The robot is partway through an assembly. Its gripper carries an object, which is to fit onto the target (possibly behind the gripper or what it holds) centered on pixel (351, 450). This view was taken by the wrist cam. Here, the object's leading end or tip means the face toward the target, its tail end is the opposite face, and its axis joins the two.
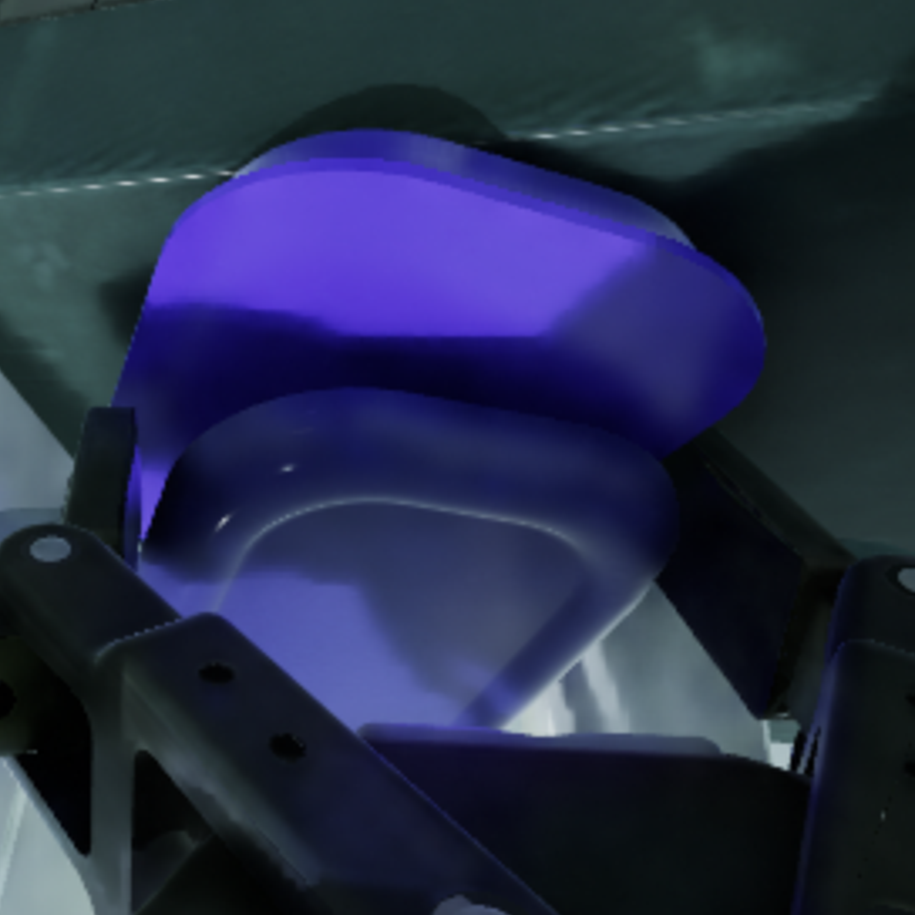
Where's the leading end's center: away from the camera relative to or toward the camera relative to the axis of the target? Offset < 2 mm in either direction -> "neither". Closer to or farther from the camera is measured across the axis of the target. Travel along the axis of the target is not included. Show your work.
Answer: Leading end at (336,636), target at (351,450)
Gap along the axis ≈ 17.4 mm
Pushed straight on, it lands at (349,535)
Its miss has a component of 84.0 px away from the camera
Scale that way ≈ 2.89 px/mm
Offset = 84.0 / 2.89 = 29.1 mm
So: away
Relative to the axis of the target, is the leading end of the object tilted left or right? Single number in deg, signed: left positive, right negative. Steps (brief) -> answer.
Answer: Leading end at (336,636)
10 mm back along its center line: (342,695)
If it were straight, that would be at (329,699)
The difference has a component of 12.4 px right
At about 6.8 px/mm, that's 12.4 / 6.8 = 1.8 mm
Its tail end leans asin(1.8 / 10) = 10° that way, so its leading end points left
So: 10
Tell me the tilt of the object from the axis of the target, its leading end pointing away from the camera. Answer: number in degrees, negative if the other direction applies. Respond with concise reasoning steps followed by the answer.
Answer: If it were straight, the object would be seen about 71° from end-on
It's seen about 60° from end-on
Its tail end leans 71 - 60 = 11° toward the camera, so its leading end points away from the camera
So: 11
